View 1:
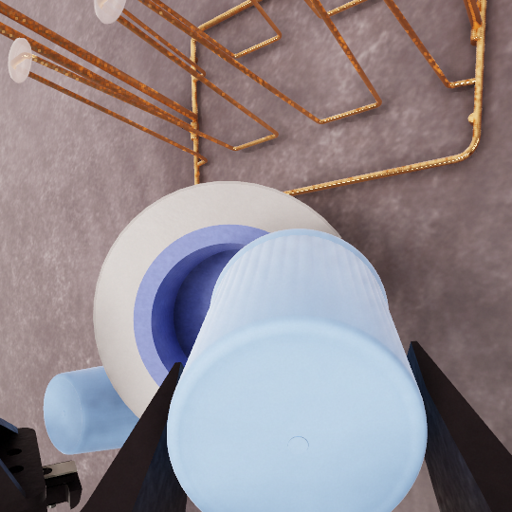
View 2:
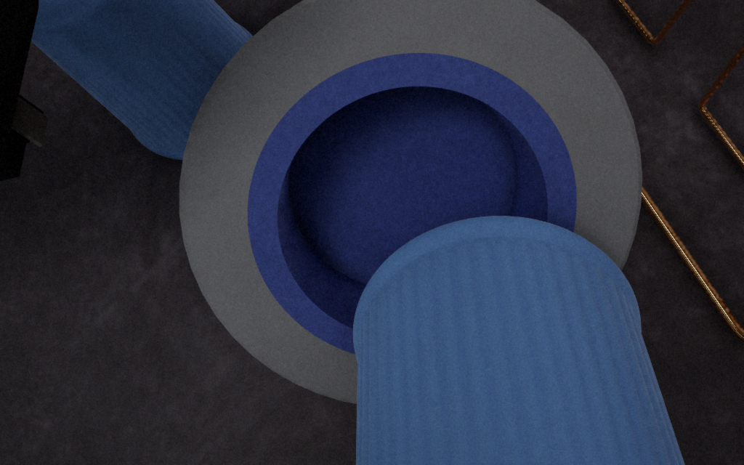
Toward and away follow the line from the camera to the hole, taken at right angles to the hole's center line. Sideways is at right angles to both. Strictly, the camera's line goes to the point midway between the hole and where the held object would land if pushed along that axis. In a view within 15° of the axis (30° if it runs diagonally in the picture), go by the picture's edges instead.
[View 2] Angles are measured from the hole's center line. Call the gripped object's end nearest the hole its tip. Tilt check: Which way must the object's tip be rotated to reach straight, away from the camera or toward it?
The tip must be rotated 2° away from the camera.
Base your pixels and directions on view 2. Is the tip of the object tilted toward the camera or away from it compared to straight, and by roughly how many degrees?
Toward the camera, 2°
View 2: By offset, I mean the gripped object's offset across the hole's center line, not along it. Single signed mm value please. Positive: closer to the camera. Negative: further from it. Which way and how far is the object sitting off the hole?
-32.7
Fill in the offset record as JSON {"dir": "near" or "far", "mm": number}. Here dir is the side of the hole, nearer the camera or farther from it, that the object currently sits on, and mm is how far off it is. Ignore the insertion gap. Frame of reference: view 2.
{"dir": "far", "mm": 32.7}
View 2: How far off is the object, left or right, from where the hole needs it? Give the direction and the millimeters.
9.9 mm right
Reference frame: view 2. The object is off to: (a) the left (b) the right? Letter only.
b
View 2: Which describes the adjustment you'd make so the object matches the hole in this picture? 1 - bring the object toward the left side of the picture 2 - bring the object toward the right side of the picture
1
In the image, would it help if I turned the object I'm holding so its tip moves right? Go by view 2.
No
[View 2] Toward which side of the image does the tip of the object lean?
Right
